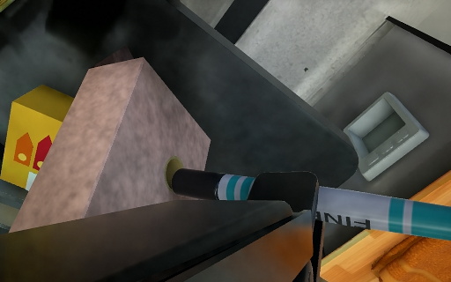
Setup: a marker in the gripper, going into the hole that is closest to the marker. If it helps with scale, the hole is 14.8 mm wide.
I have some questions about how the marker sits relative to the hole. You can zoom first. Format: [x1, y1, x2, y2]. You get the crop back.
[110, 110, 270, 270]
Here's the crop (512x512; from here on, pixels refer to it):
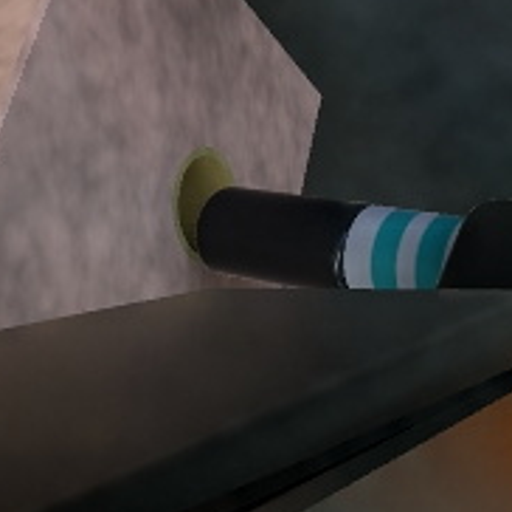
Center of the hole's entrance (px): x=207, y=205
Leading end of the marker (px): x=219, y=228
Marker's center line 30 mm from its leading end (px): x=397, y=256
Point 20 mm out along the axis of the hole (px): x=327, y=201
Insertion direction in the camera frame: [-0.91, 0.07, 0.41]
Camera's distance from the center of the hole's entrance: 15.5 cm
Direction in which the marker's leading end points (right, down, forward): [-0.83, -0.04, 0.56]
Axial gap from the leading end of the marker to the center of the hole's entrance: 5.1 mm
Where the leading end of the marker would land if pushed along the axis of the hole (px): x=189, y=229

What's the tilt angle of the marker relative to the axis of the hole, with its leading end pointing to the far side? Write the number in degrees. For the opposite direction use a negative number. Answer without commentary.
9

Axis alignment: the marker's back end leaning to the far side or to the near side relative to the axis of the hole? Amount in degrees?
Near side, 9°

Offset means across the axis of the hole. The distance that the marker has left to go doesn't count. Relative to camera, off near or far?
Near

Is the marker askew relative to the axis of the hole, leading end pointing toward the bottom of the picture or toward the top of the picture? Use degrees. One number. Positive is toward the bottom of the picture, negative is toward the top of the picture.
-7

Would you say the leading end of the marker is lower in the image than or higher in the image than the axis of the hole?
Lower

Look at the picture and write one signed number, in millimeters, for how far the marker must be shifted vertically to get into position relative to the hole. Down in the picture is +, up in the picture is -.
-3.4 mm
